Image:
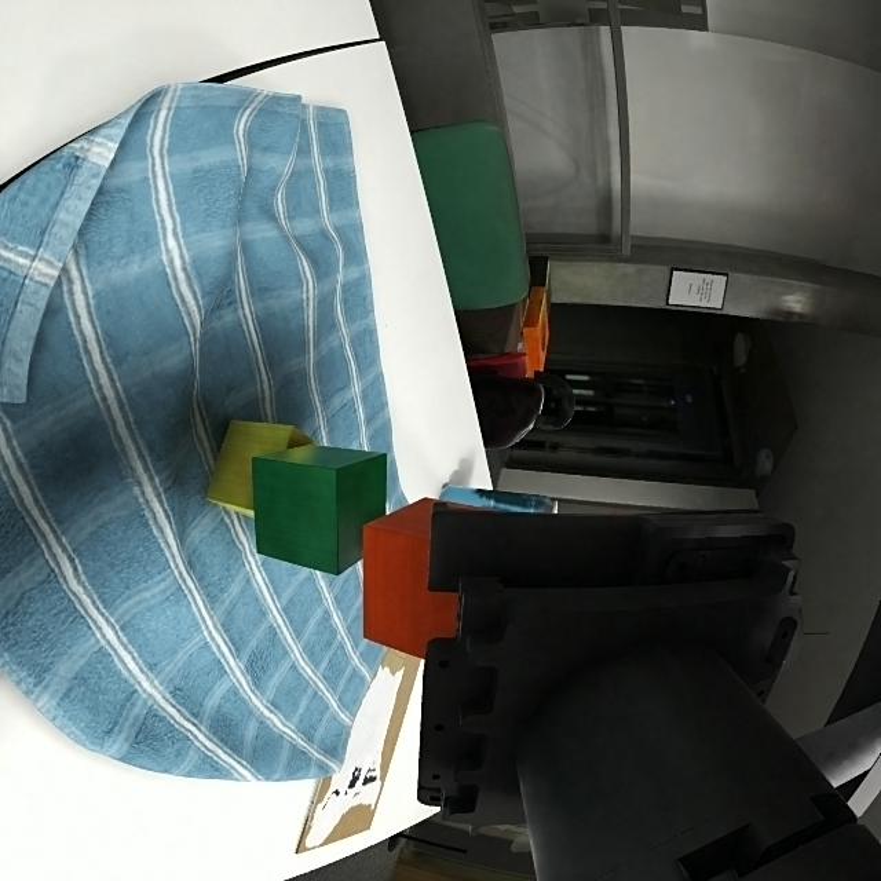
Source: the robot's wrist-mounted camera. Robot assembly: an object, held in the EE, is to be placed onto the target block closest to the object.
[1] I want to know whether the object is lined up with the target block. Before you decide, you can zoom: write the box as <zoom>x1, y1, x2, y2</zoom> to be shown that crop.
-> <zoom>170, 370, 570, 770</zoom>
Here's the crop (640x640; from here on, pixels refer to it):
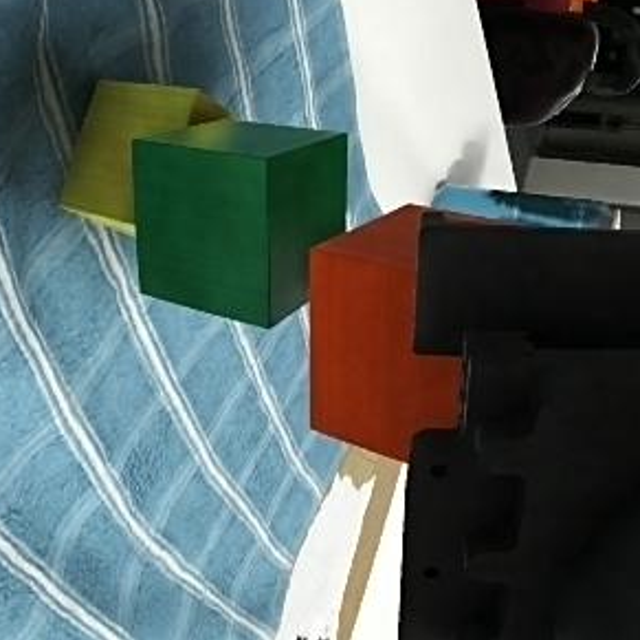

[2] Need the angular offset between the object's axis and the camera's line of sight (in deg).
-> 63°

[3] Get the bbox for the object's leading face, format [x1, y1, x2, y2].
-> [307, 201, 407, 430]

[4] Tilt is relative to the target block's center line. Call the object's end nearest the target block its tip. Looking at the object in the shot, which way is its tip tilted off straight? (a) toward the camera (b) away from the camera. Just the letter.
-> b

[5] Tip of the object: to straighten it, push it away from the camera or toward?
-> Toward

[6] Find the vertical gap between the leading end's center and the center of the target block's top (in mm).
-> 26.0 mm

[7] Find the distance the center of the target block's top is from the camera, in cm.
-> 21.9 cm

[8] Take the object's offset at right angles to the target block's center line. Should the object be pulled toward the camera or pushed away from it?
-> pushed

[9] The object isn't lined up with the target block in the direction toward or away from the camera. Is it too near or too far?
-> Too near

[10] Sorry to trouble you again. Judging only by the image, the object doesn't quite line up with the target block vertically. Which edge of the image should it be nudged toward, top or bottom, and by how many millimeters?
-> Top, 21.6 mm

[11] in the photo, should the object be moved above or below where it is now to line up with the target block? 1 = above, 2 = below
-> 1

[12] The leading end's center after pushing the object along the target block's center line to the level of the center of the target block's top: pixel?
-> (277, 293)

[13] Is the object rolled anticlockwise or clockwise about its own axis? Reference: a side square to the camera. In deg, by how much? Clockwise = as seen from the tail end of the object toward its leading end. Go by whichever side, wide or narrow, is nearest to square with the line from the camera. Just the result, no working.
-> anticlockwise, 27°

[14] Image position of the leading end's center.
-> (360, 310)
